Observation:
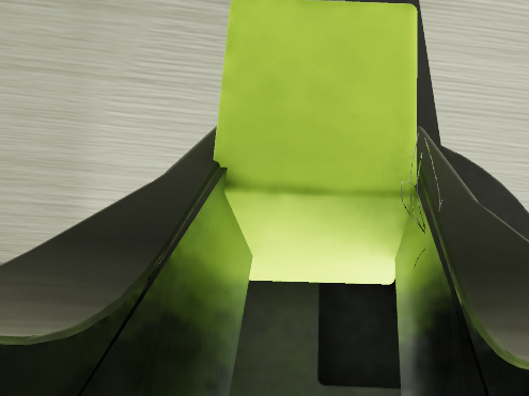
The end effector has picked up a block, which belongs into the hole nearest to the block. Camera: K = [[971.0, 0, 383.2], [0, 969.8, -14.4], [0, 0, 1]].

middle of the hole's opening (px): [393, 304]
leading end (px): [323, 205]
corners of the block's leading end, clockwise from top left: [258, 129], [396, 134], [394, 285], [244, 281]
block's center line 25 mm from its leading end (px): [321, 157]
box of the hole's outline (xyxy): [317, 223, 471, 392]
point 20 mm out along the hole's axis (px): [423, 267]
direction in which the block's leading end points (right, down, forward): [-0.04, 0.48, 0.88]
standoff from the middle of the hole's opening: 28.9 mm
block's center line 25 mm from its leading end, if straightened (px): [359, 135]
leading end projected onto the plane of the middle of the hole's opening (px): [292, 267]
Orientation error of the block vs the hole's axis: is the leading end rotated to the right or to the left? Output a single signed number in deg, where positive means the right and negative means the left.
12
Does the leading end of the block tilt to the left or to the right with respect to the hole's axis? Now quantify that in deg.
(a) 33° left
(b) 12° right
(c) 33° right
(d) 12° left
b
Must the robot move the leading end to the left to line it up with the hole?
no
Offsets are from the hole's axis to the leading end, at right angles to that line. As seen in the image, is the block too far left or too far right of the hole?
Too far left
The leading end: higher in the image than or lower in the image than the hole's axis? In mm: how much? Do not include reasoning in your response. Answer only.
5.5 mm higher
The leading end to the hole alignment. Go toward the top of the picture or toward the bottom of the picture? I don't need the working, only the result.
down
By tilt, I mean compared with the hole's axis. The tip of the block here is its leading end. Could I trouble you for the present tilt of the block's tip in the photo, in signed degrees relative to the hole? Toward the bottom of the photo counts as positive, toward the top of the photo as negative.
-9°
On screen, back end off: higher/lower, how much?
Lower, 9°
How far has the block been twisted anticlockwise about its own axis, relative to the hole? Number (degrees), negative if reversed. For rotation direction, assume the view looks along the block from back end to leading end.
-1
